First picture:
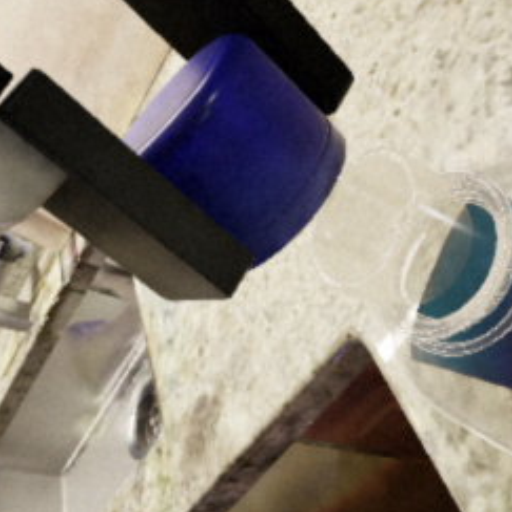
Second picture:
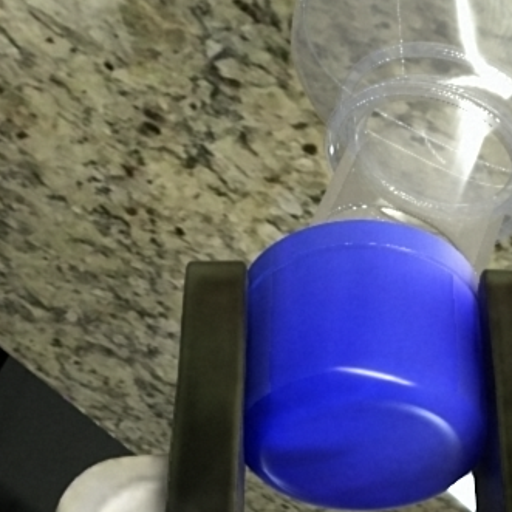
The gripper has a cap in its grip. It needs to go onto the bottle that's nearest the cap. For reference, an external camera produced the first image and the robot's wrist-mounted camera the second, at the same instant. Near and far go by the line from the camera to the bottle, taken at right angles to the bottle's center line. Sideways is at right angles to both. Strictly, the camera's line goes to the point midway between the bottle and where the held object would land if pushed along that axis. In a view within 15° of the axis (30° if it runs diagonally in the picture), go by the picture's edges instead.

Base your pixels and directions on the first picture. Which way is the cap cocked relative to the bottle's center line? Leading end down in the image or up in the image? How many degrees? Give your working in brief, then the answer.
Leading end at (274, 202)
20 mm back along its center line: (182, 117)
If it were straight, that would be at (166, 154)
The difference has a component of 40.4 px up in the image
At about 6.85 px/mm, that's 40.4 / 6.85 = 5.9 mm
Its back end leans asin(5.9 / 20) = 17° that way, so its leading end points down in the image
=> 17° down

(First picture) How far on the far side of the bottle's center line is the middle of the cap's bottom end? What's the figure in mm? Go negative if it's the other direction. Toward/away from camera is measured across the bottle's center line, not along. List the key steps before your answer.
The first picture: leading end at (274, 202), bottle at (359, 218)
The second picture: leading end at (359, 298), bottle at (391, 262)
Let g be the gap along the axis, d the offset away from the first picture's camera, and s the offset downward in the first picture
s ≈ 3.3 mm
In the first picture it looks 13.7 mm out along the axis: 0.78 g + 0.62 d - 0.01 s = 13.7
In the second picture it looks 5.7 mm out along the axis: 0.78 g - 0.61 d - 0.12 s = 5.7
Solving: g = 12.7 mm, d = 6.2 mm
=> +6.2

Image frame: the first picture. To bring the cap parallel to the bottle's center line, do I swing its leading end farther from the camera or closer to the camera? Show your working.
If it were straight, the cap would be seen about 59° from end-on
It's seen about 68° from end-on
Its back end leans 68 - 59 = 9° farther from the camera, so its leading end points closer to the camera
=> farther

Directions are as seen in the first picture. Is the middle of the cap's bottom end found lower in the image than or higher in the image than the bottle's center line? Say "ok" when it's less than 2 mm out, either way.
lower
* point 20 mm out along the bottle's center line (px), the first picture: (264, 174)
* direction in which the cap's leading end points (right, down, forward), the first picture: [0.68, 0.56, 0.47]
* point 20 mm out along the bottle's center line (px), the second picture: (345, 375)
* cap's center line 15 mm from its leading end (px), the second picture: (361, 395)
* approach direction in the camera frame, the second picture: [0.33, -0.67, 0.67]
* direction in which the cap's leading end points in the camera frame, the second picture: [0.01, -0.71, 0.71]
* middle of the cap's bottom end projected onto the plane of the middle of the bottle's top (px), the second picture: (389, 228)
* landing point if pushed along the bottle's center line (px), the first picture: (331, 227)
